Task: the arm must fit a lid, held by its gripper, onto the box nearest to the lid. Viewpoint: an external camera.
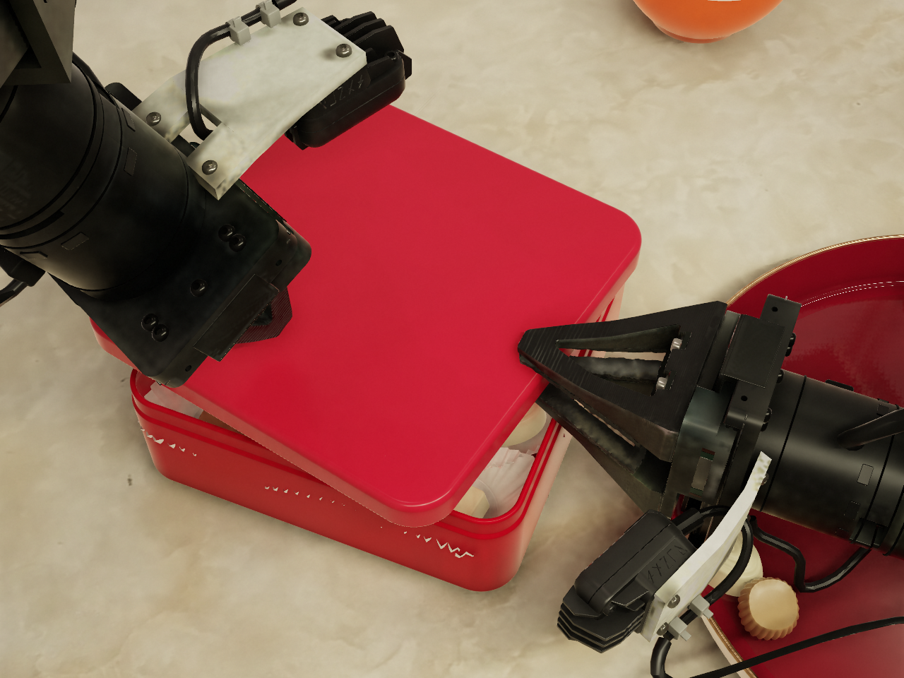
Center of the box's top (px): (391,303)
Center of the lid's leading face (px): (373,289)
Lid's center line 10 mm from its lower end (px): (372,274)
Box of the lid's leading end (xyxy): [76, 96, 653, 545]
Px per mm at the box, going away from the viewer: 1.7
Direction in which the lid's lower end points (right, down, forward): [0.00, 0.61, 0.79]
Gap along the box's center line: 8.5 mm
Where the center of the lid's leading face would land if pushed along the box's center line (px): (374,301)
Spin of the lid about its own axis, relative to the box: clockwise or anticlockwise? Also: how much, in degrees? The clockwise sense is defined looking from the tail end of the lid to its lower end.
12° clockwise
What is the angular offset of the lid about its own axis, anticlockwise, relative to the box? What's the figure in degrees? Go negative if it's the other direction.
-12
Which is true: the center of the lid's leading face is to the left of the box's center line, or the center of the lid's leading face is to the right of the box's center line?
Left
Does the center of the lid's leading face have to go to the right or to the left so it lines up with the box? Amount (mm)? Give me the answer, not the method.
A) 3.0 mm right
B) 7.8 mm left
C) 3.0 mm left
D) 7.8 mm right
D
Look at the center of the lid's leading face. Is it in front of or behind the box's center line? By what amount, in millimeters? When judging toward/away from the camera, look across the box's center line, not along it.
2.0 mm behind
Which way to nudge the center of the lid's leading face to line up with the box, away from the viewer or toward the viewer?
Toward
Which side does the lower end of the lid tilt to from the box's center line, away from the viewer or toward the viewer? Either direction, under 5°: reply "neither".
neither
